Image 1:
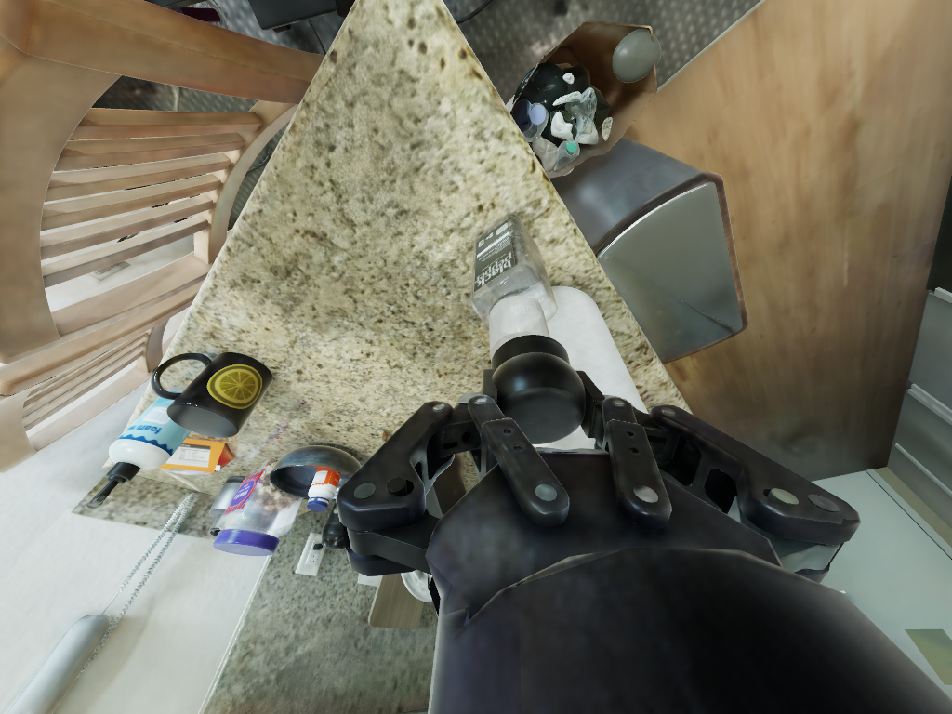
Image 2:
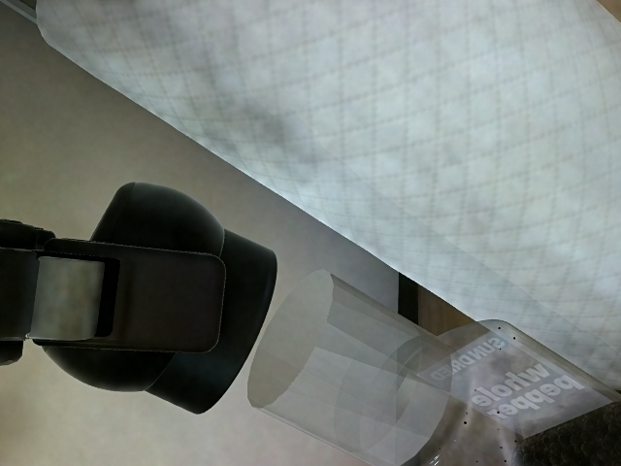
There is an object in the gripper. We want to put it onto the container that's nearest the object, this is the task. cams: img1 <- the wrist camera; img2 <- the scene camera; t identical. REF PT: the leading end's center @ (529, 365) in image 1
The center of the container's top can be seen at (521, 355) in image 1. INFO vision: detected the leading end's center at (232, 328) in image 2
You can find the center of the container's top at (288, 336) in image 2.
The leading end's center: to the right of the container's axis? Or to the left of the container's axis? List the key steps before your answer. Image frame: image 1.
Leading end at (529, 365), container at (521, 355)
Gap along the axis ≈ 14.1 mm
Pushed straight on, it lands at (526, 349)
Its miss has a component of 6.3 px to the right
Scale that way ≈ 1.53 px/mm
Offset = 6.3 / 1.53 = 4.1 mm
Final answer: right

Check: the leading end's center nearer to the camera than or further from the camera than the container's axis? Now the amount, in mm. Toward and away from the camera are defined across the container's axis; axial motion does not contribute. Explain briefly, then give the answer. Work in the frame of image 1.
Image 1: leading end at (529, 365), container at (521, 355)
Image 2: leading end at (232, 328), container at (288, 336)
Let g be the gap along the axis, d the offset away from image 1's camera, and s the offset to the right in image 1
s ≈ 4.1 mm
In image 1 it looks 6.6 mm out along the axis: 0.7 g + 0.71 d - 0.01 s = 6.6
In image 2 it looks 5.4 mm across the axis (down is positive): -0.97 d + 0.24 s = 5.4
Solving: g = 14.1 mm, d = -4.6 mm
Final answer: nearer, 4.6 mm

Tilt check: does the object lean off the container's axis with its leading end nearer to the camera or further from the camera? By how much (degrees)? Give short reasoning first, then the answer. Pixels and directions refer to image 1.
If it were straight, the object would be seen about 47° from end-on
It's seen about 43° from end-on
Its tail end leans 47 - 43 = 4° nearer to the camera, so its leading end points further from the camera
Final answer: further, 4 deg
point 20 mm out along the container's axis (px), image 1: (524, 377)
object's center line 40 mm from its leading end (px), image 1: (537, 417)
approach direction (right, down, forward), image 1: [0.02, -0.70, 0.71]
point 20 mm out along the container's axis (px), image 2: (225, 301)
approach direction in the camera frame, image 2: [0.82, 0.50, 0.29]
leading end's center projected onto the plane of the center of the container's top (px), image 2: (275, 351)

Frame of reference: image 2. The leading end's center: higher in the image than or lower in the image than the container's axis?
lower

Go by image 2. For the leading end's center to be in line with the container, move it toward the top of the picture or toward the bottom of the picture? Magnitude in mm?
up, 5.4 mm
